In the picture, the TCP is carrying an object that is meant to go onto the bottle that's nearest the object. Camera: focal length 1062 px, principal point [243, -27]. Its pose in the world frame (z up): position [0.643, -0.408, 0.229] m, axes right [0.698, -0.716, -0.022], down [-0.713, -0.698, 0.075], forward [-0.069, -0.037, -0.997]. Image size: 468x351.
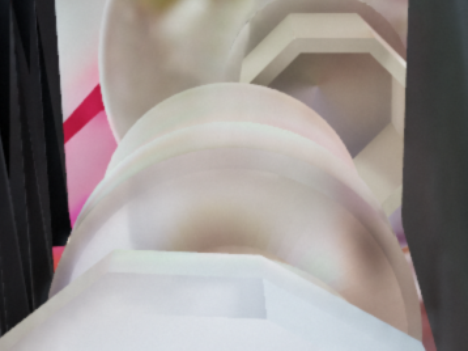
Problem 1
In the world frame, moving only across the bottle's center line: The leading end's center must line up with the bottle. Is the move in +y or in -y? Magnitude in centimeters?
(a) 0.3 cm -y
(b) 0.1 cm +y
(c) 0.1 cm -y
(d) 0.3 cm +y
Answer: a
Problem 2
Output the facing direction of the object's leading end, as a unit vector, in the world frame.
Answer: [-0.01, 0.00, -1.00]
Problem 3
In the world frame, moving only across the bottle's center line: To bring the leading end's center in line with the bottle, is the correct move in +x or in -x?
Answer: +x
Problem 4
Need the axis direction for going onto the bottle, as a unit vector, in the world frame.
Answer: [0.00, 0.00, -1.00]
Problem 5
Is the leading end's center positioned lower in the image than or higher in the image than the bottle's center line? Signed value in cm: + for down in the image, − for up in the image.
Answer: 0.5
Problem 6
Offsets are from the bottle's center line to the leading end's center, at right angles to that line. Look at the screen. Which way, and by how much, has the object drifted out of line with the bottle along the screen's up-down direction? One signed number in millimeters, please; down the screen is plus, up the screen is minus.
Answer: +5 mm
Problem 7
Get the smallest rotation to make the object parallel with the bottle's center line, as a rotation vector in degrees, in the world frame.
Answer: [0, -1, 0]
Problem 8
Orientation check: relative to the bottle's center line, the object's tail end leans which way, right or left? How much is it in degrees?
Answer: Right, 1°
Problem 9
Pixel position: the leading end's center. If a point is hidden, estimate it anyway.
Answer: [231, 213]
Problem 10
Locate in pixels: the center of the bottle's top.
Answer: [334, 136]
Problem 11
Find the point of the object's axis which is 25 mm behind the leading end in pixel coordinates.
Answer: [223, 326]
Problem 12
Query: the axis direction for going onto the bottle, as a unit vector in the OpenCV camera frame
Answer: [0.02, -0.08, 1.00]
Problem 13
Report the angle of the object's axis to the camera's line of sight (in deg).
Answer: 17°
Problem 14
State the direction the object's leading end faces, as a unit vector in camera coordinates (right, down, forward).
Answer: [0.01, -0.07, 1.00]
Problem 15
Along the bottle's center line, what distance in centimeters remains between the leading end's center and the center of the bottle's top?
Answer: Can't tell exactly from nearly end-on: about 0.5 to 1.6 cm. A look from the side would settle it.
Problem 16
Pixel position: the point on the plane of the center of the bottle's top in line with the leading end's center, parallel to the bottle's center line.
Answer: [234, 189]
